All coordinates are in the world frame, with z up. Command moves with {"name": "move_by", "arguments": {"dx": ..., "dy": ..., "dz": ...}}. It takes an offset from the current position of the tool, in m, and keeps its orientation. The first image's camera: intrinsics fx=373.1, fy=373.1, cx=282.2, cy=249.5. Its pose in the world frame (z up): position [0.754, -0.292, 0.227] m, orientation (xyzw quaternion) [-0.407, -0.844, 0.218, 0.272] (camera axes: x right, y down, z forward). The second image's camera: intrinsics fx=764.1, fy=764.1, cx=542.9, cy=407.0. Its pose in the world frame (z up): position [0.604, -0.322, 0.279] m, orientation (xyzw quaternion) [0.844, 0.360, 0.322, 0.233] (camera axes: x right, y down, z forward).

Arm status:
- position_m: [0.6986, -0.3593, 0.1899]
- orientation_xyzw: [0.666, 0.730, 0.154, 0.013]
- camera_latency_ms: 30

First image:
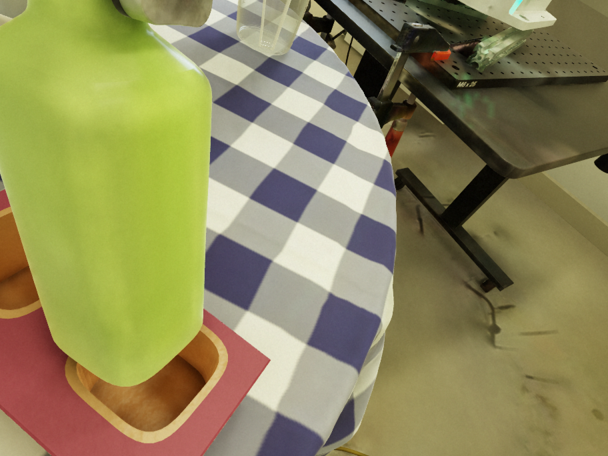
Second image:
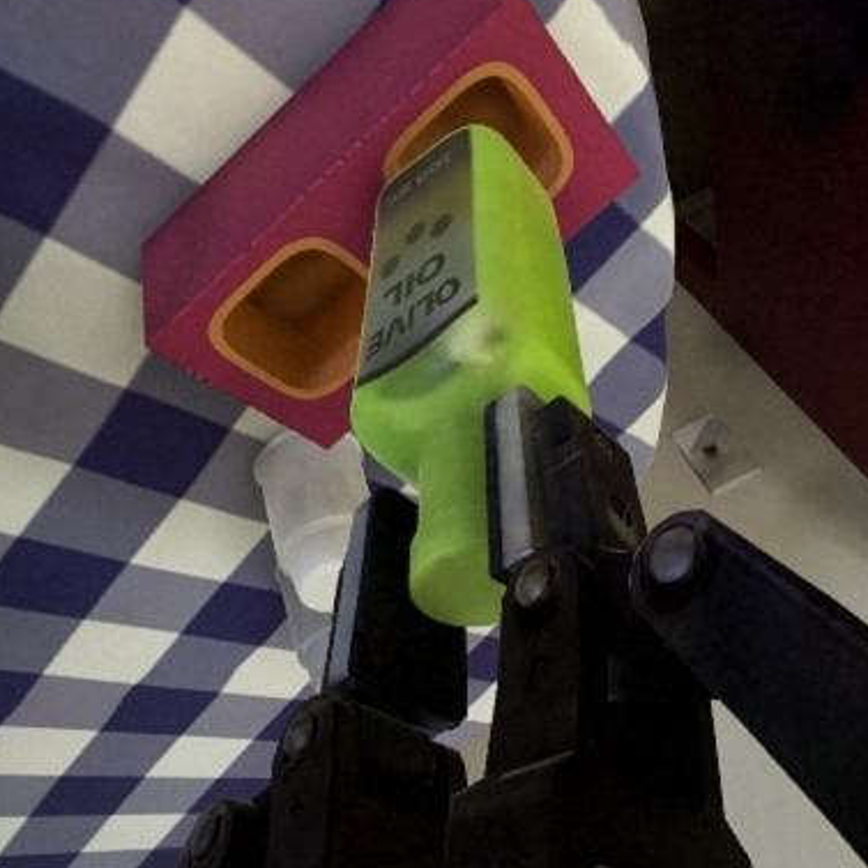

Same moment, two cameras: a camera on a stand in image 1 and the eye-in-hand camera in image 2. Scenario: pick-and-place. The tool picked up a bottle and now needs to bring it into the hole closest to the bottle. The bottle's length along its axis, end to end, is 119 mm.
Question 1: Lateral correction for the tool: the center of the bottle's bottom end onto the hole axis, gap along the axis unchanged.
{"name": "move_by", "arguments": {"dx": 0.0007, "dy": 0.0099, "dz": 0.0000}}
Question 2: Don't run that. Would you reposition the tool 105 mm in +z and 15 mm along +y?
{"name": "move_by", "arguments": {"dx": 0.0000, "dy": 0.0150, "dz": 0.1050}}
